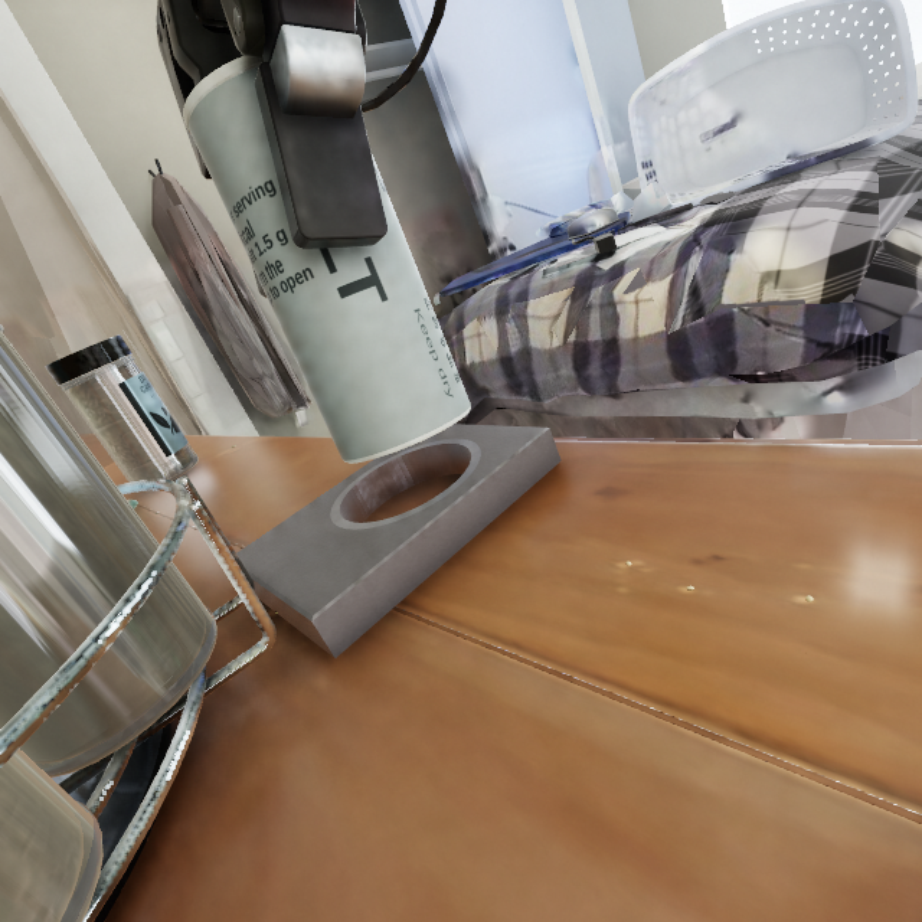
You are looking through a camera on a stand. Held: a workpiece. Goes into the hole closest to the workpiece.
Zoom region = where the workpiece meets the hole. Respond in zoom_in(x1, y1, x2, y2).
zoom_in(220, 170, 650, 600)
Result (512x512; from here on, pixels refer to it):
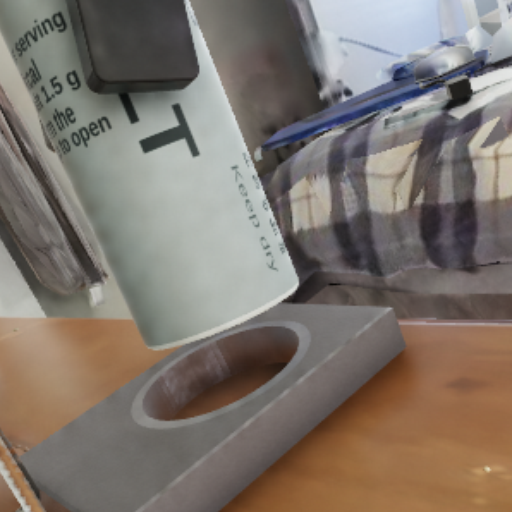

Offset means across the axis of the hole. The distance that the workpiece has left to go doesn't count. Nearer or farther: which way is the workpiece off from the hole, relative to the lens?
Nearer

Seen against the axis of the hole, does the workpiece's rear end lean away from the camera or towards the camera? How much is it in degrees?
Away, 9 deg

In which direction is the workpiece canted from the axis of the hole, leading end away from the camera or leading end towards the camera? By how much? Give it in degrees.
Towards, 9 deg

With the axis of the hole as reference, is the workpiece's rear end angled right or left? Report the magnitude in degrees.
Right, 2 deg

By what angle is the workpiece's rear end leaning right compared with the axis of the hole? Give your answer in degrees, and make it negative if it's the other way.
2
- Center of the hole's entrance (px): (220, 369)
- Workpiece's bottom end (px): (223, 316)
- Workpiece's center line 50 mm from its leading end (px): (138, 118)
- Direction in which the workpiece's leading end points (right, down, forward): [0.37, 0.90, 0.23]
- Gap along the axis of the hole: 15.1 mm
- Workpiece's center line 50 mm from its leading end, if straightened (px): (131, 119)
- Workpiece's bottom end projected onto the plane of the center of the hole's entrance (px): (247, 366)
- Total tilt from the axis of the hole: 9 deg
